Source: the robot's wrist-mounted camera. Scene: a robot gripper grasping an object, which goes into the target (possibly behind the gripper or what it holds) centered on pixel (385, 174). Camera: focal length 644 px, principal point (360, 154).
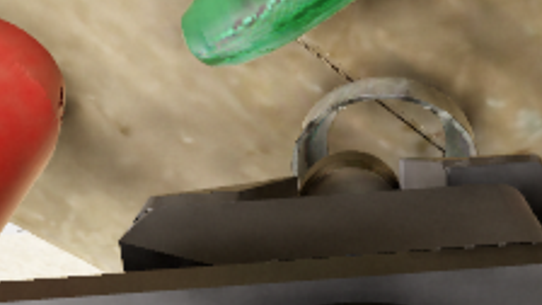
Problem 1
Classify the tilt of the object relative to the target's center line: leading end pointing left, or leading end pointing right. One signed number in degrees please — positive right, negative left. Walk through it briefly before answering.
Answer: Leading end at (350, 197)
10 mm back along its center line: (351, 212)
If it were straight, that would be at (348, 220)
The difference has a component of 2.3 px right
At about 3.39 px/mm, that's 2.3 / 3.39 = 0.7 mm
Its back end leans asin(0.7 / 10) = 4° that way, so its leading end points left
So: -4

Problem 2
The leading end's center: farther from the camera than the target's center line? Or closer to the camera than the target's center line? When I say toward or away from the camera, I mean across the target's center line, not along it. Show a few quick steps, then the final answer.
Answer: Leading end at (350, 197), target at (385, 174)
Gap along the axis ≈ 17.6 mm
Pushed straight in, it lands at (354, 162)
Its miss has a component of 9.7 px closer to the camera
Scale that way ≈ 2.34 px/mm
Offset = 9.7 / 2.34 = 4.1 mm
So: closer

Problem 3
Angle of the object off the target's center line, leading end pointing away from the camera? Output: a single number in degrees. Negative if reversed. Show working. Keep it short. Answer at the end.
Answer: Leading end at (350, 197)
10 mm back along its center line: (351, 212)
If it were straight, that would be at (348, 220)
The difference has a component of 7.5 px closer to the camera
At about 2.47 px/mm, that's 7.5 / 2.47 = 3.0 mm
Its back end leans asin(3.0 / 10) = 17° that way, so its leading end points farther from the camera
So: 17

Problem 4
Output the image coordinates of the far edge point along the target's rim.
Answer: (379, 236)

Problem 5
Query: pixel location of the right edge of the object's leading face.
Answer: (401, 200)

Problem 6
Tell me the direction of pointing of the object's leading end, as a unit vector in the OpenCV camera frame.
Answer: [-0.03, -0.35, 0.94]

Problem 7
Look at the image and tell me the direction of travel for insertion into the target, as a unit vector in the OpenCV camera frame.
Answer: [0.06, -0.62, 0.79]

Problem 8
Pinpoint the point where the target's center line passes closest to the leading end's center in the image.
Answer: (383, 210)
